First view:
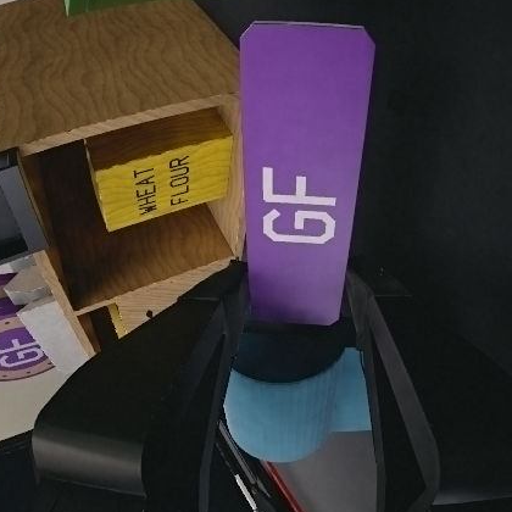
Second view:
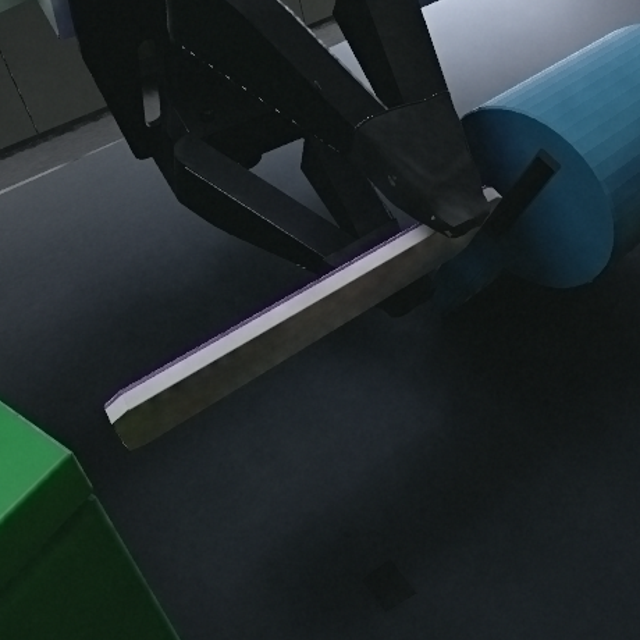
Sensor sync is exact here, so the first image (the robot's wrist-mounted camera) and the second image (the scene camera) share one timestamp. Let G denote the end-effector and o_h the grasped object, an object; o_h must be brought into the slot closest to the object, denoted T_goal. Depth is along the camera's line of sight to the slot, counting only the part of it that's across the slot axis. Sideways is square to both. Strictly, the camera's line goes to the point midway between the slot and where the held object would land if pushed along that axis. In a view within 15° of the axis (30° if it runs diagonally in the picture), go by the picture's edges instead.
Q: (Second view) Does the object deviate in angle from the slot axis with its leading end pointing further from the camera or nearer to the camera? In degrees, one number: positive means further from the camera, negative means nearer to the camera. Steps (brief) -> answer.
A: Leading end at (478, 217)
50 mm back along its center line: (287, 330)
If it were straight, that would be at (294, 339)
The difference has a component of 1.8 px further from the camera
At about 1.57 px/mm, that's 1.8 / 1.57 = 1.1 mm
Its tail end leans asin(1.1 / 50) = 1° that way, so its leading end points nearer to the camera
Answer: -1

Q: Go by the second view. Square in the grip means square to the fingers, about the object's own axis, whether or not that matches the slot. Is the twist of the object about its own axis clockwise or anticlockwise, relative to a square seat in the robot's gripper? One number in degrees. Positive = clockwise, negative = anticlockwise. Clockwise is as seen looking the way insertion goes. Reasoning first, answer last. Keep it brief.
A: Across its leading end, its midline runs from (472, 211) to (483, 223)
Square in the fingers, that would run from (472, 212) to (483, 223)
So it's rolled about 1° clockwise
Answer: 1

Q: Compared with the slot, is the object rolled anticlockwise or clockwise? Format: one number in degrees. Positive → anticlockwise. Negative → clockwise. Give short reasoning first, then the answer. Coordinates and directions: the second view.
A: Across its leading end, its midline runs from (472, 211) to (483, 223)
Matched to the slot, that would run from (472, 211) to (483, 223)
So it's rolled about 0°
Answer: 0

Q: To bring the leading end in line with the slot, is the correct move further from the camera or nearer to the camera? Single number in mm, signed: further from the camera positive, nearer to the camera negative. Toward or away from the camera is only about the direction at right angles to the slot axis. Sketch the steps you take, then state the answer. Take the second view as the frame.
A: The second view: leading end at (478, 217), slot at (517, 200)
The first view: leading end at (294, 319), slot at (279, 328)
Let g be the gap along the axis, d the offset away from the second view's camera, and s the offset downward in the second view
s ≈ -1.5 mm
In the second view it looks 8.7 mm out along the axis: 0.76 g + 0.65 d = 8.7
In the first view it looks 4.6 mm across the axis (right is positive): 0.96 d + 0.29 s = 4.6
Solving: g = 7.0 mm, d = 5.2 mm
Answer: -5.2

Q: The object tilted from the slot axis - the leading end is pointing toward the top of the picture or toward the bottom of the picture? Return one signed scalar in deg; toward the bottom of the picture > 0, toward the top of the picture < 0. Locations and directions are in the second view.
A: 3

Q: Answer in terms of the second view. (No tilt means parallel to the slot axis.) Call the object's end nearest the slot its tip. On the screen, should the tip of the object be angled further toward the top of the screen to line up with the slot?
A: Yes
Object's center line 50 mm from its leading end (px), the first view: (301, 173)
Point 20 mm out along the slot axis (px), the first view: (279, 280)
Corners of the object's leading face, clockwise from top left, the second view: (493, 182), (505, 194), (465, 249), (455, 237)
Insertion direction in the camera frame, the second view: [0.81, -0.42, 0.40]
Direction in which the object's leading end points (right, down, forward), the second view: [0.84, -0.39, 0.37]
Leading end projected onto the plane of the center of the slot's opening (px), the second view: (499, 203)
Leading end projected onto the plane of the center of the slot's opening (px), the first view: (294, 335)

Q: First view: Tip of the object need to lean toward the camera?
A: Yes
